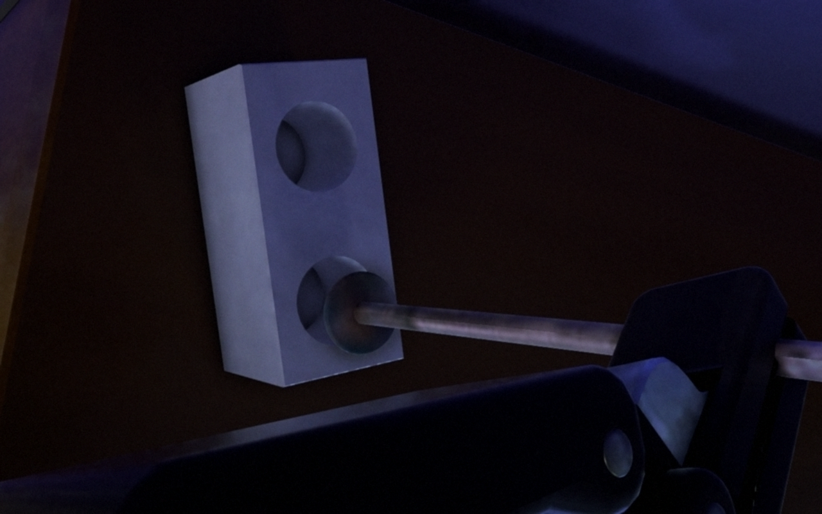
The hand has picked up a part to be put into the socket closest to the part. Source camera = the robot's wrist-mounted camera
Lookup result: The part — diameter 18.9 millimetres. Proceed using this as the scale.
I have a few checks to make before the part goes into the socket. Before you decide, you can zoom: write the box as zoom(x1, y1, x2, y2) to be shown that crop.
zoom(260, 40, 660, 440)
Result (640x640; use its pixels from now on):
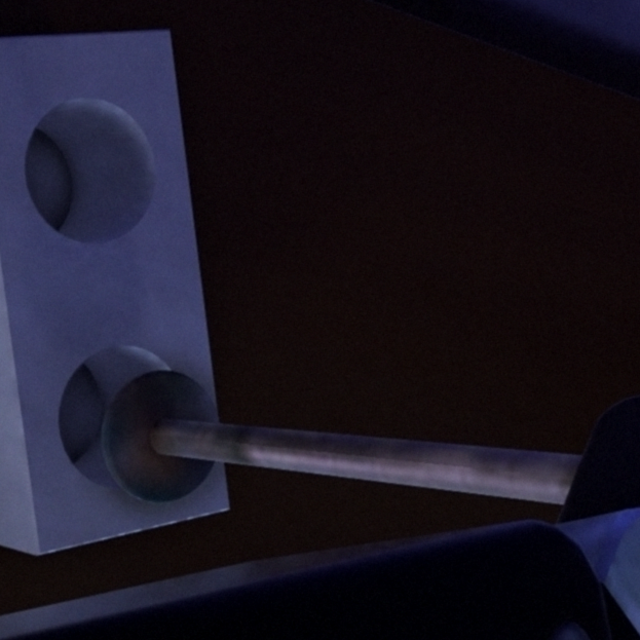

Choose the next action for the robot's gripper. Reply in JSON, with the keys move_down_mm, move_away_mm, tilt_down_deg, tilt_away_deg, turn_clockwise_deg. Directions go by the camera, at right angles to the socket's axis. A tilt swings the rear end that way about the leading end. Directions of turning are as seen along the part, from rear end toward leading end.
{"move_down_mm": -2.2, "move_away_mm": -1.3, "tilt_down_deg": 0, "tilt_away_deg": -1, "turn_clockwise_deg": 0}

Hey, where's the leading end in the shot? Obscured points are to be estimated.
(158, 435)

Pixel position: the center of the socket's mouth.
(123, 417)

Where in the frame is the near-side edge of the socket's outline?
(58, 410)

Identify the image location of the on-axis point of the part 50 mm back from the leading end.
(374, 458)

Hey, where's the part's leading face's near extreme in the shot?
(100, 430)

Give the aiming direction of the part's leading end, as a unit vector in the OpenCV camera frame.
[-0.55, -0.01, 0.84]

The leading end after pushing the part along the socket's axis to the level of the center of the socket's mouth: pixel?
(129, 432)

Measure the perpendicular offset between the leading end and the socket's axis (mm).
2.5 mm
